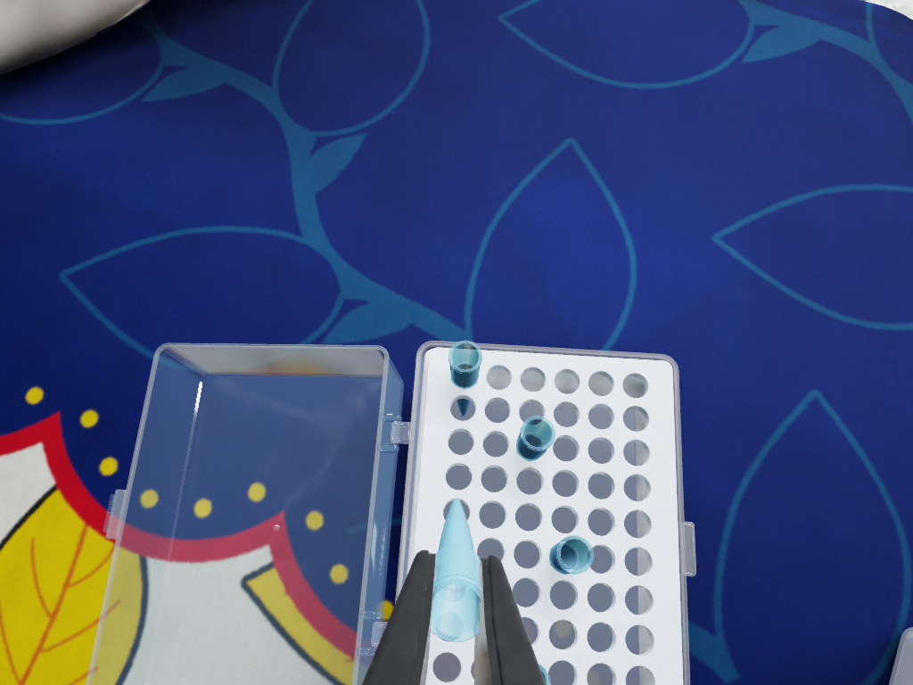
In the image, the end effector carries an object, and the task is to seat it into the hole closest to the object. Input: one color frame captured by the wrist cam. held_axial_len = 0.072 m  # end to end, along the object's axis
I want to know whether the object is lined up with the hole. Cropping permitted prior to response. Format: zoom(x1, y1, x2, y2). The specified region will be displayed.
zoom(400, 430, 520, 550)
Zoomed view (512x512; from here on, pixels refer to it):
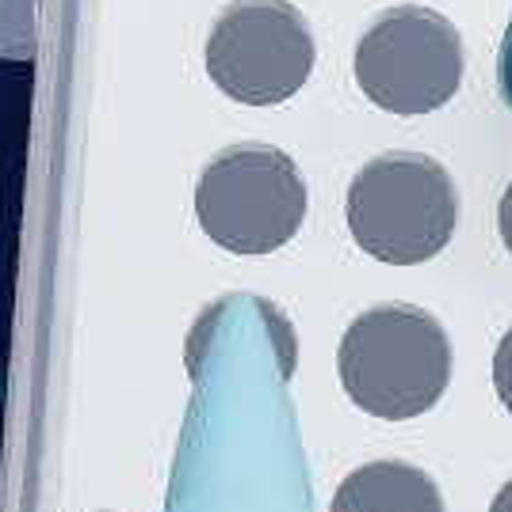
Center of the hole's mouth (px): (239, 351)
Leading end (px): (240, 301)
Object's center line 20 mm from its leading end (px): (239, 389)
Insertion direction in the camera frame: [0.01, 0.32, 0.95]
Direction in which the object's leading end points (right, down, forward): [0.00, 0.00, 1.00]
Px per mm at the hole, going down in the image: 14.9
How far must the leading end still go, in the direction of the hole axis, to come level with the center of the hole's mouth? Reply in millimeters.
Unclear from nearly end-on: probably 18 to 41 mm. A side view would settle it.
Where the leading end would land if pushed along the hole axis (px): (242, 351)
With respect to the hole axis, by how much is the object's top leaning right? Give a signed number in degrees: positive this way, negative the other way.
0
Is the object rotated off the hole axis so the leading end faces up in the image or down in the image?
Up
